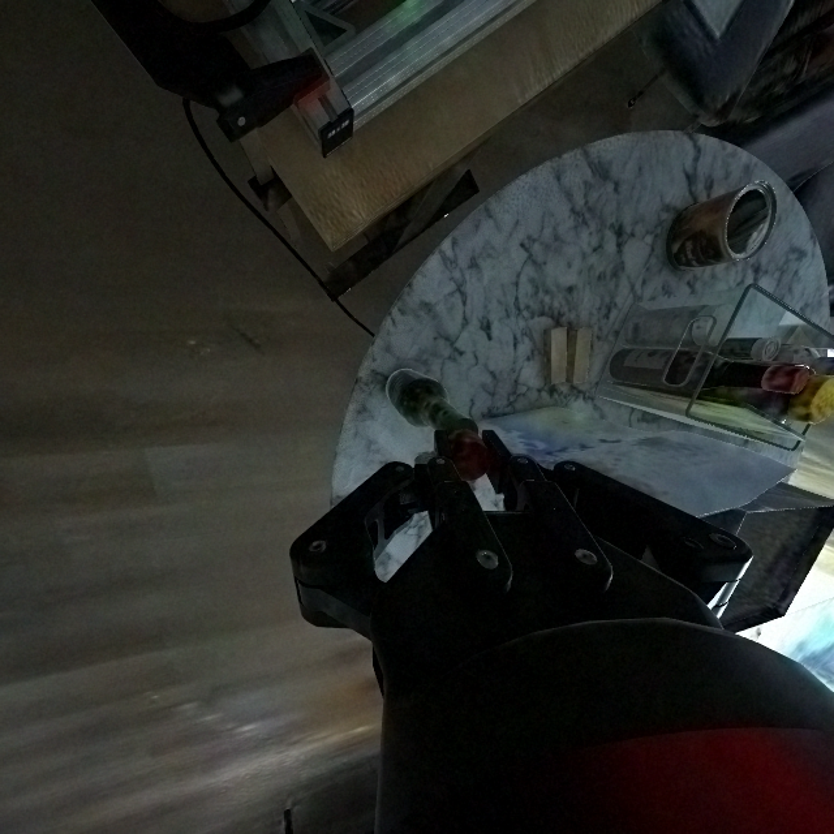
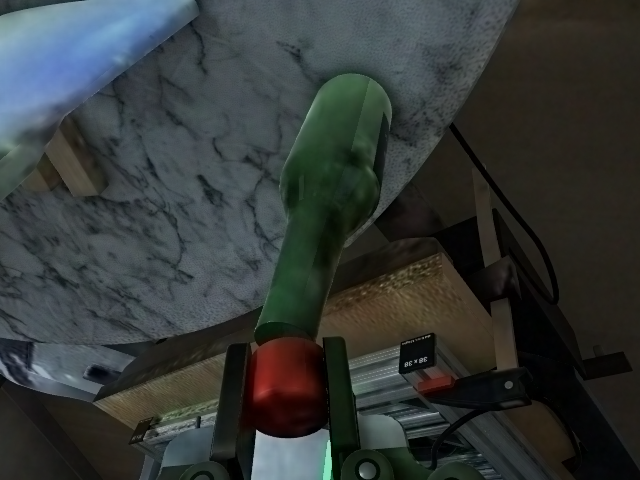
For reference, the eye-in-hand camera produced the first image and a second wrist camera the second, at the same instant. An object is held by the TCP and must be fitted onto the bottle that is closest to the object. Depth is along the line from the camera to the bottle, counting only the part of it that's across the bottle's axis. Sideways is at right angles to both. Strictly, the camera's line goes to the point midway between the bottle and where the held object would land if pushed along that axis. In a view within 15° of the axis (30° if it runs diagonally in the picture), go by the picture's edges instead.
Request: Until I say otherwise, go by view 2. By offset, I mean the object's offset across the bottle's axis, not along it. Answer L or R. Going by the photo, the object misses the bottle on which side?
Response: R
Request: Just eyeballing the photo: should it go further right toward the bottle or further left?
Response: It should go further left.
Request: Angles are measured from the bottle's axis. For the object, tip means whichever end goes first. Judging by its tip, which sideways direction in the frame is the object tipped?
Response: Left
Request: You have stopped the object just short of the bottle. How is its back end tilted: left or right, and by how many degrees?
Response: Right, 12°
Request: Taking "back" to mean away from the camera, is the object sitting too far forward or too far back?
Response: too far forward
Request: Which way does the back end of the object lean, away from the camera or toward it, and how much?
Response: Toward the camera, 7 degrees.
